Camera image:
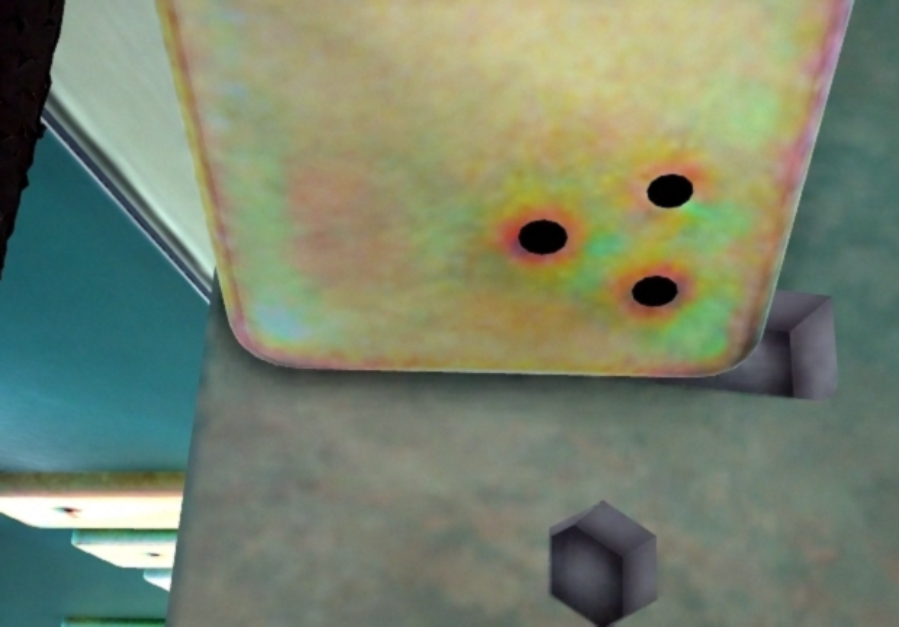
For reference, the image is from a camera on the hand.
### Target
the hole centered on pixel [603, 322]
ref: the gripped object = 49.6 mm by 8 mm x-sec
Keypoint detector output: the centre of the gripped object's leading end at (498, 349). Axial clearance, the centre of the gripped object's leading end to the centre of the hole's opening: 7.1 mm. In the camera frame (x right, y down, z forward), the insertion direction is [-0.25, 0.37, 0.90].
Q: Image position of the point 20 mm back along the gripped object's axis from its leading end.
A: (501, 200)
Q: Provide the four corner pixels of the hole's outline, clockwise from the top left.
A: (354, 237), (831, 296), (840, 402), (344, 352)
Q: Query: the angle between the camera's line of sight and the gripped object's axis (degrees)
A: 40 deg
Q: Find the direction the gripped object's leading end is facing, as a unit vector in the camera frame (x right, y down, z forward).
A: [-0.05, 0.66, 0.75]
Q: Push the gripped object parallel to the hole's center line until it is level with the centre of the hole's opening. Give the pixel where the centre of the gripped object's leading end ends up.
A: (484, 372)
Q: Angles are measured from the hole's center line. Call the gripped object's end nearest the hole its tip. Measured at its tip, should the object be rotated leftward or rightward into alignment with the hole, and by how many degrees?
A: Leftward, 11°
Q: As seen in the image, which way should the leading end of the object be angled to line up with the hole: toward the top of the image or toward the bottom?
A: top
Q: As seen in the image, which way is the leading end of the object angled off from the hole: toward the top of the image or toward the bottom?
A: bottom
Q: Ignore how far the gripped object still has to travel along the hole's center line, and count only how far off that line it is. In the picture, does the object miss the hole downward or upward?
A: It misses downward in the picture.
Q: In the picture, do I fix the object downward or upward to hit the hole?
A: Fix it upward in the picture.
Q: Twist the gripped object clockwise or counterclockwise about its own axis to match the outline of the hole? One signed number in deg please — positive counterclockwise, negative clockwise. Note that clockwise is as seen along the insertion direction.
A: +1
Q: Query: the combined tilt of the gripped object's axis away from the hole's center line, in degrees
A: 22 deg
